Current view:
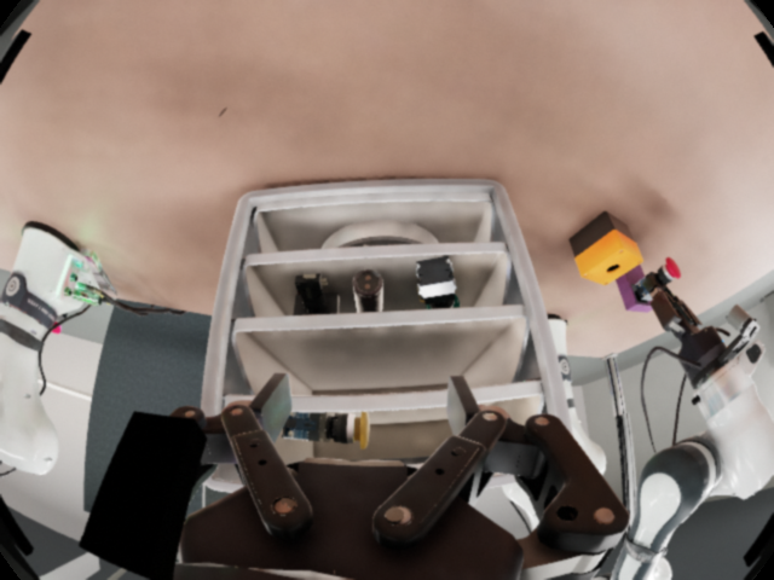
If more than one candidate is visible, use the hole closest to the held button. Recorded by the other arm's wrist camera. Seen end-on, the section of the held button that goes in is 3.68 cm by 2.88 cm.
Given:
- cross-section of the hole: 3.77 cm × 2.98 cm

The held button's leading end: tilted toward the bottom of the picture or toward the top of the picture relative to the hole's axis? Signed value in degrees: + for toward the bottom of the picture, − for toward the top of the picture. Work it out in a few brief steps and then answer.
Leading end at (641, 293)
50 mm back along its center line: (662, 276)
If it were straight, that would be at (664, 279)
The difference has a component of 2.7 px toward the top of the picture
At about 0.62 px/mm, that's 2.7 / 0.62 = 4.4 mm
Its rear end leans asin(4.4 / 50) = 5° that way, so its leading end points toward the bottom of the picture
Answer: +5
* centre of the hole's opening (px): (639, 293)
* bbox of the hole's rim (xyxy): [631, 284, 647, 302]
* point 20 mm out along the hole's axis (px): (648, 288)
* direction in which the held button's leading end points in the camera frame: [-0.25, 0.53, 0.81]
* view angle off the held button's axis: 67°
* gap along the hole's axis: 1.7 mm
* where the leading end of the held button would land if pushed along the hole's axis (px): (641, 294)
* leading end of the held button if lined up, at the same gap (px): (640, 293)
